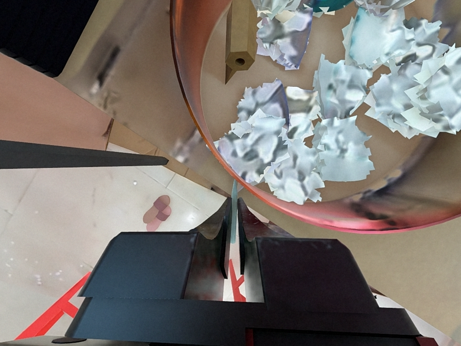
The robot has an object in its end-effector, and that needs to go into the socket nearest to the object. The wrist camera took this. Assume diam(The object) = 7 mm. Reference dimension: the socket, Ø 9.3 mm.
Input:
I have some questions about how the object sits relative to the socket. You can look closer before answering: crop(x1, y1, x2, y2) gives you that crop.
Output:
crop(120, 0, 350, 230)
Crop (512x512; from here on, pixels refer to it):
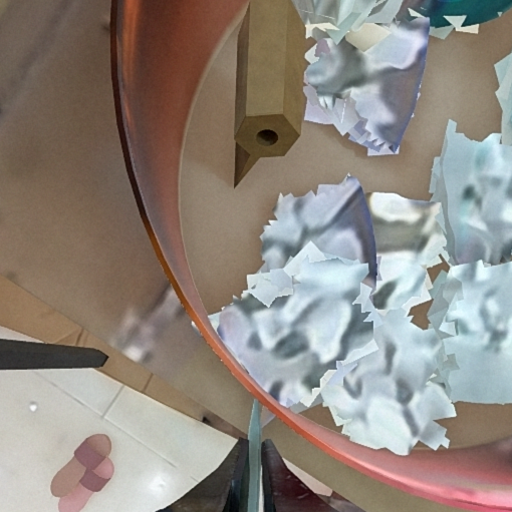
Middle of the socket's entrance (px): [266, 138]
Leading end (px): [256, 398]
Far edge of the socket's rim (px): [266, 146]
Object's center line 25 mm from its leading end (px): [254, 447]
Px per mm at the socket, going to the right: 2.4
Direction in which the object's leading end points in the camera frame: [0.03, -0.95, -0.32]
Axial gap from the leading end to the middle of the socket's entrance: 109 mm
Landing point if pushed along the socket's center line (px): [267, 142]
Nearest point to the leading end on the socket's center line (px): [255, 399]
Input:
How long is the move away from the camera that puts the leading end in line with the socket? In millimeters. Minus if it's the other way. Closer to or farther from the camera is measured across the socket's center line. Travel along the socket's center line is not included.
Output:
-3
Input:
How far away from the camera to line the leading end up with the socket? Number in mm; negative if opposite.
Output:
-3
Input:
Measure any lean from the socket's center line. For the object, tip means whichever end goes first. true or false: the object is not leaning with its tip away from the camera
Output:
true
